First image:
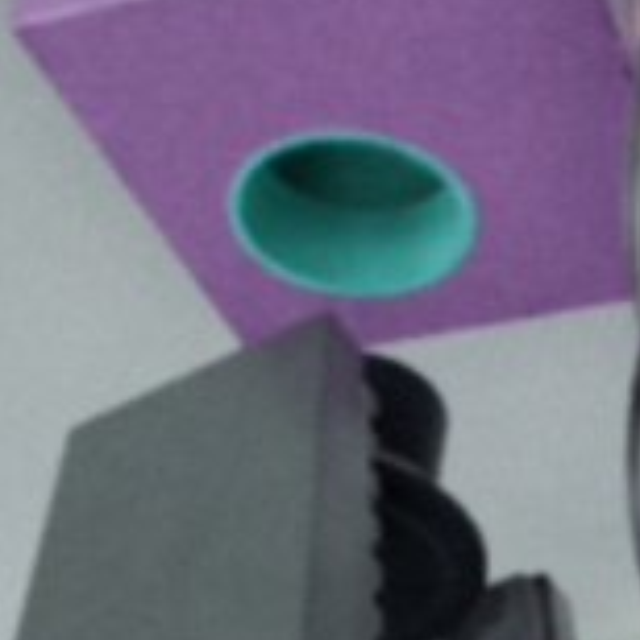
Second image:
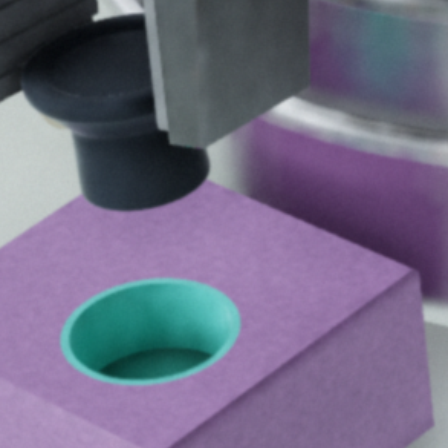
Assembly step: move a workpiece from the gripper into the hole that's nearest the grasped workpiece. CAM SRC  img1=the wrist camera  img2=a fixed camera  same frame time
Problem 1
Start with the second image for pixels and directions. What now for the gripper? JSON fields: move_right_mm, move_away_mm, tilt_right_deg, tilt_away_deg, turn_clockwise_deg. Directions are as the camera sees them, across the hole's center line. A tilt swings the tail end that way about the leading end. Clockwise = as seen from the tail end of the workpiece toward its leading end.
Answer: {"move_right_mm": -2.1, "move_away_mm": -0.6, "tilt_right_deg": 3, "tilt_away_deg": -6, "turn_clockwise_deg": 0}
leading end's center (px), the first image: [353, 413]
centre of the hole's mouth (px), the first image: [351, 217]
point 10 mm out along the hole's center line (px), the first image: [340, 300]
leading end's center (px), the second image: [146, 179]
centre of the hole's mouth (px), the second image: [150, 330]
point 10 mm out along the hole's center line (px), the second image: [141, 265]
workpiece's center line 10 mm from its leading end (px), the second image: [130, 108]
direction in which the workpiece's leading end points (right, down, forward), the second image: [0.16, 0.86, 0.49]
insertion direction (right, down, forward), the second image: [0.08, 0.82, 0.57]
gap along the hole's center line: 22.2 mm
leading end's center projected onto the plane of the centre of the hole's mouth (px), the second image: [166, 325]
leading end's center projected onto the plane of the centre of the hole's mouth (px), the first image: [375, 220]
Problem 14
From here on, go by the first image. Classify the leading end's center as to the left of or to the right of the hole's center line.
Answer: right
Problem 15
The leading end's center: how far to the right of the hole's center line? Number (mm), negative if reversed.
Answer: 2.2
